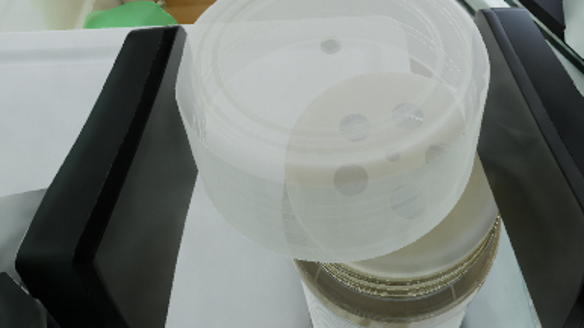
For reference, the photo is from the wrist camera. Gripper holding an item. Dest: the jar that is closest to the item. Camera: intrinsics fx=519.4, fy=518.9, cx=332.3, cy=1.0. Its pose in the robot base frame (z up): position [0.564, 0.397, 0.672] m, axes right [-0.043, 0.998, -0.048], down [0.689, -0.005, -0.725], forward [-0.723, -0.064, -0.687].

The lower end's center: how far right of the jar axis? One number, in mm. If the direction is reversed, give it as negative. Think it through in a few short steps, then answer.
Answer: Lower end at x=334, y=127, jar at x=392, y=154
Gap along the axis ≈ 12.6 mm
Pushed straight on, it lands at x=338, y=166
Its miss has a component of 54.5 px left
Scale that way ≈ 5.59 px/mm
Offset = 54.5 / 5.59 = 9.7 mm
Answer: -9.7
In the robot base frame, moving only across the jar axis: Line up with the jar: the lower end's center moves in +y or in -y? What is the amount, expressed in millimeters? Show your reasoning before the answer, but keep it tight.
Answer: Move right ≈ 9.8 mm, along [-0.01, 1.00, 0.00]
Move away from the camera ≈ 2.5 mm, along [-1.00, -0.01, 0.00]
y: 9.8 × 1.0 + 2.5 × -0.01 = 9.8 mm
Answer: +y, 9.8 mm
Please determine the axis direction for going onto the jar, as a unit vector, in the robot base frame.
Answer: [0.00, 0.00, -1.00]
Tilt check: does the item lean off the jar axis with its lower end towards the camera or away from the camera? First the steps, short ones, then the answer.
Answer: Lower end at x=334, y=127
10 mm back along its center line: x=332, y=83
If it were straight, that would be at x=331, y=89
The difference has a component of 6.1 px away from the camera
At about 5.42 px/mm, that's 6.1 / 5.42 = 1.1 mm
Its rear end leans asin(1.1 / 10) = 6° that way, so its lower end points towards the camera
Answer: Towards
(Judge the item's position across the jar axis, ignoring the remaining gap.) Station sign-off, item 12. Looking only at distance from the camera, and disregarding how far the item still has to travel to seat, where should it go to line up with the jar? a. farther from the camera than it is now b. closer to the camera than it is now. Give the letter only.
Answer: a
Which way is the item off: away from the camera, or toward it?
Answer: toward
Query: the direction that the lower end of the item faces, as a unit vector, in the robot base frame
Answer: [0.11, -0.01, -0.99]
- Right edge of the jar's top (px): x=504, y=155
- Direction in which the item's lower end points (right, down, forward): [0.03, 0.80, 0.60]
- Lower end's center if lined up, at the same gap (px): x=394, y=113
